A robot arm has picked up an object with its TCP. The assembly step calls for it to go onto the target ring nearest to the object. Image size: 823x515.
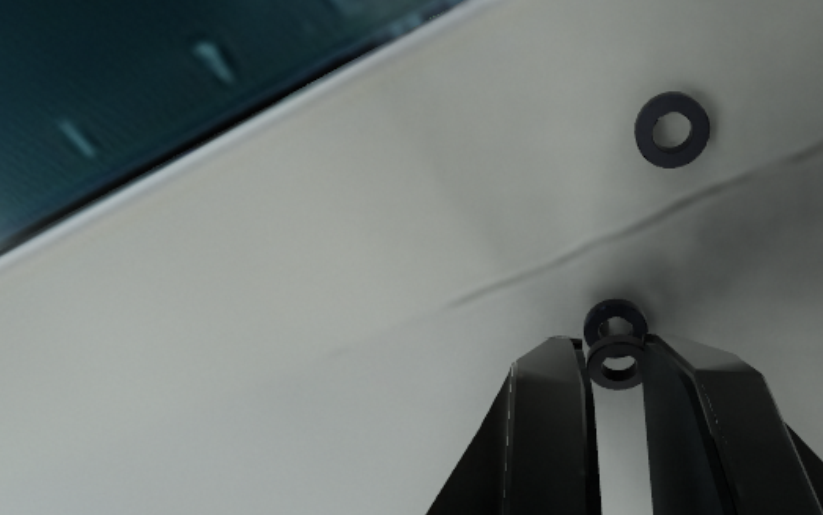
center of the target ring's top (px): [615, 332]
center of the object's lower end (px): [618, 357]
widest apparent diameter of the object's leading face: 66 px
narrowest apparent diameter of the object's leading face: 48 px
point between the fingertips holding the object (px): [618, 350]
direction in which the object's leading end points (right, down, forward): [-0.01, -0.66, 0.75]
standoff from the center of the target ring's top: 3.5 mm
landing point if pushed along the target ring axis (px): [617, 344]

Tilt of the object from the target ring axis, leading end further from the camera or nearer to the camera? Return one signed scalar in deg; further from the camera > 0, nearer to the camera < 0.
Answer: -9

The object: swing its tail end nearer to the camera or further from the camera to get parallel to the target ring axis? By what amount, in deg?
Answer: 9° nearer

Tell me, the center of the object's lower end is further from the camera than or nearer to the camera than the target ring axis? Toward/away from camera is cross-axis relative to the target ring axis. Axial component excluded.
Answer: further

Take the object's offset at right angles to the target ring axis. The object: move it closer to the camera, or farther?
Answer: Closer

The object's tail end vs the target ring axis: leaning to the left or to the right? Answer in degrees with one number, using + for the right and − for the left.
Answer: -1

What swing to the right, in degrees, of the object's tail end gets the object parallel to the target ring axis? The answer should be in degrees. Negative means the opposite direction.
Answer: 1
